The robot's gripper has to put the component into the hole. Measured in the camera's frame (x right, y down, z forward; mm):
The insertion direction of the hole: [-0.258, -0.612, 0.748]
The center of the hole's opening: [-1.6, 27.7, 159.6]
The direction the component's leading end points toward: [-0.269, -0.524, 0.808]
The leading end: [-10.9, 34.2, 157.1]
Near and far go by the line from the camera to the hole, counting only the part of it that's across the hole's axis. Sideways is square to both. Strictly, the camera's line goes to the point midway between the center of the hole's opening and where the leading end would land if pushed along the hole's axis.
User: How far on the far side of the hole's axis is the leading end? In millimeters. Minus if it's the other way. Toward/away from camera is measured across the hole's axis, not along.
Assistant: 1.7

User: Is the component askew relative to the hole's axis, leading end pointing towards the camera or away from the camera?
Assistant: Away

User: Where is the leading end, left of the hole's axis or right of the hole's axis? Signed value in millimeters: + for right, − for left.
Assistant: -11.0

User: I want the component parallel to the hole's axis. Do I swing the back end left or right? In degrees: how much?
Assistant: 2 deg left
